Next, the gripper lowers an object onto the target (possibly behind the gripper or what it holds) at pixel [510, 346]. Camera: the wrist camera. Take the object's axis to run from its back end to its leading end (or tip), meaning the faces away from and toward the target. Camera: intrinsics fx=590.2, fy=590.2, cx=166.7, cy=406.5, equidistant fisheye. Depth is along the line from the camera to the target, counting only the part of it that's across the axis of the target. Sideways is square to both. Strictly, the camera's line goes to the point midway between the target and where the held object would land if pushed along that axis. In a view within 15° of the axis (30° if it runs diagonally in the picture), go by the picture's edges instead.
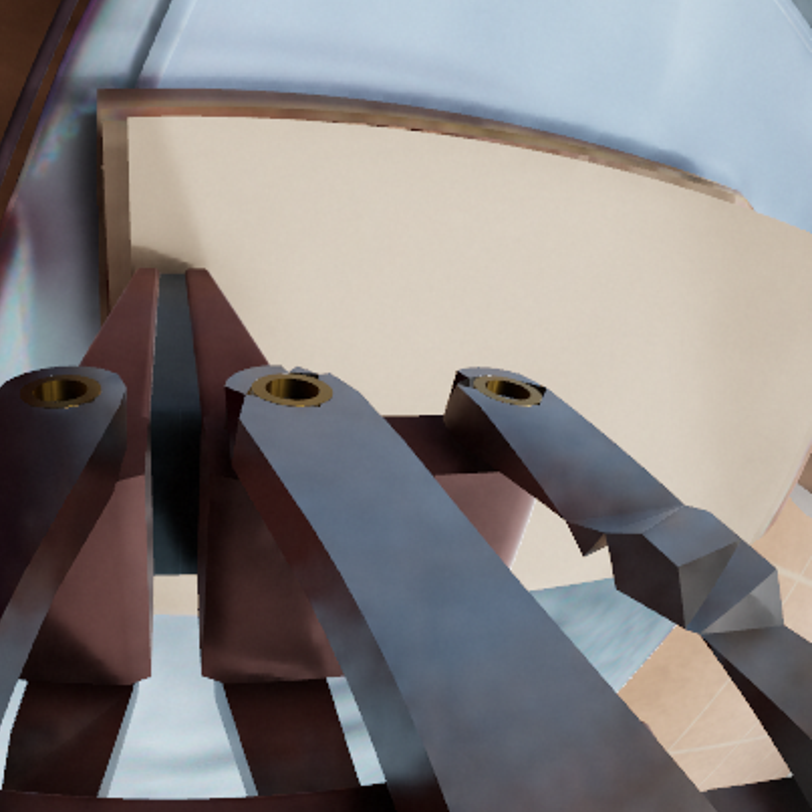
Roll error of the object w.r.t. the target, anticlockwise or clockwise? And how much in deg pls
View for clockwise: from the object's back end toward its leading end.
clockwise, 1°

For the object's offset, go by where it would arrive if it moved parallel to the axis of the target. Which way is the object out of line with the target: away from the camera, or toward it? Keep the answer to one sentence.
It is out of line away from the camera.

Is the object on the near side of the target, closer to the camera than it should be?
No

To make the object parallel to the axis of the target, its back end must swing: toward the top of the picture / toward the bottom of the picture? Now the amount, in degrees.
up, 8°

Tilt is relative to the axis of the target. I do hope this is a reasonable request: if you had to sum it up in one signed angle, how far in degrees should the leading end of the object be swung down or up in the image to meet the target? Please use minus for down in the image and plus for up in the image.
-8°

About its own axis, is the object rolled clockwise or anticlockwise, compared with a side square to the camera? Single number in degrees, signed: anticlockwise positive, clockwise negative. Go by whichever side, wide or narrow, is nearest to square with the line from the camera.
28
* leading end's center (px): [629, 418]
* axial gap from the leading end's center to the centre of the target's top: 39.7 mm
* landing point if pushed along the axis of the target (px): [551, 371]
